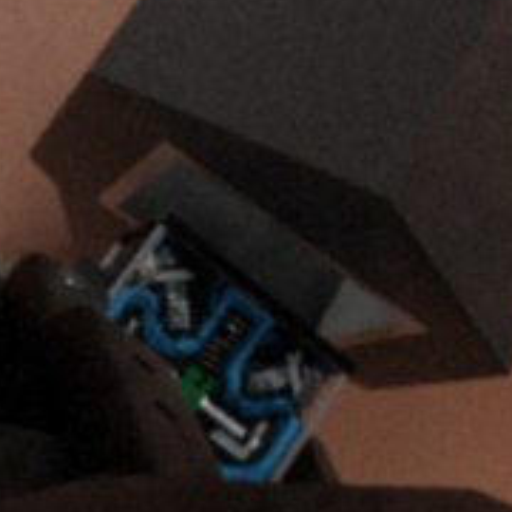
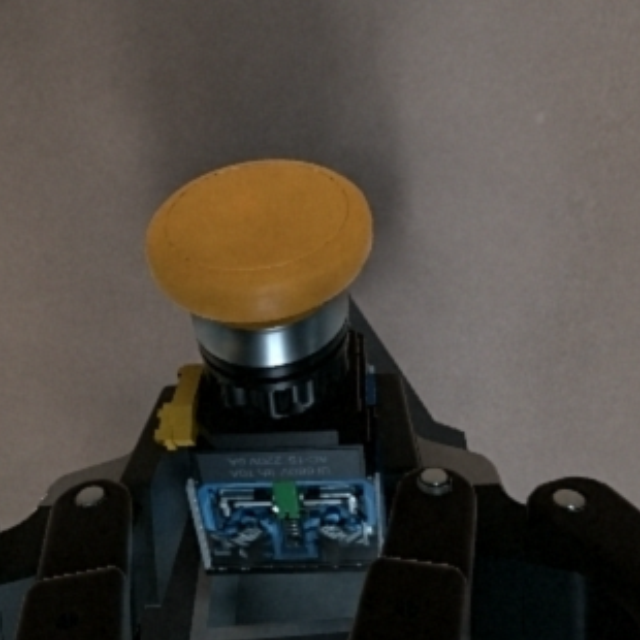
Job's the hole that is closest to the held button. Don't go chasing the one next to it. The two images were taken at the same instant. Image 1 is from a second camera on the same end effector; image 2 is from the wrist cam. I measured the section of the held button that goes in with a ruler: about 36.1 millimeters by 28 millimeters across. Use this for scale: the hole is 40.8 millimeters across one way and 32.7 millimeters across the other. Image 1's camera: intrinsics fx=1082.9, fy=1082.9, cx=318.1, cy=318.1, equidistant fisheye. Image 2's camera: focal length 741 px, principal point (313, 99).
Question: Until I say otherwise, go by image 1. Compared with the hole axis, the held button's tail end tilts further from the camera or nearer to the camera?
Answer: further
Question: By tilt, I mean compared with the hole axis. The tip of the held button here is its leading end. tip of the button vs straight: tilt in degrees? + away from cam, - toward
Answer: -3°
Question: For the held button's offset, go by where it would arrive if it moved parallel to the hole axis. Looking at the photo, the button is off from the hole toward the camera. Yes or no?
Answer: No
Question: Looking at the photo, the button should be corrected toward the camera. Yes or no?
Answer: Yes
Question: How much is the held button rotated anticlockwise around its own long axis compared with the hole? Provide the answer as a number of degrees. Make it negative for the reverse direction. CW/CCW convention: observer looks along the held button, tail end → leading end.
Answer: -1
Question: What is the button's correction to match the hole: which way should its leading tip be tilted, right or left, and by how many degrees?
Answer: Left, 5 degrees
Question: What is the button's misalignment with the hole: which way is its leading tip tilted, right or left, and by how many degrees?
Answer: Right, 5 degrees
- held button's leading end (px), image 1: (233, 296)
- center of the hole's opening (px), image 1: (251, 260)
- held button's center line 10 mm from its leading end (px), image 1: (196, 347)
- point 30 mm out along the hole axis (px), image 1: (155, 428)
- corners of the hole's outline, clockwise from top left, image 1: (115, 206), (177, 158), (405, 321), (310, 341)
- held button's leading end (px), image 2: (299, 508)
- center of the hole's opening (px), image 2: (308, 536)
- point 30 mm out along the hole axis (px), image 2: (282, 449)
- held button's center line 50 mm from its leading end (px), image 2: (274, 331)
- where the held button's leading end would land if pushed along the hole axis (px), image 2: (303, 523)
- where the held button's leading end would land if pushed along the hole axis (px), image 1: (250, 267)
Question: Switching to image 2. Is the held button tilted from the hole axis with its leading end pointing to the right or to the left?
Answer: left
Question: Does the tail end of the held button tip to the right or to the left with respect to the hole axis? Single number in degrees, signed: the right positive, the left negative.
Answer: +6
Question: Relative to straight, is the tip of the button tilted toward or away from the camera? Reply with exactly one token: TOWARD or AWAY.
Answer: TOWARD
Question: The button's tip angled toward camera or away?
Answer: toward
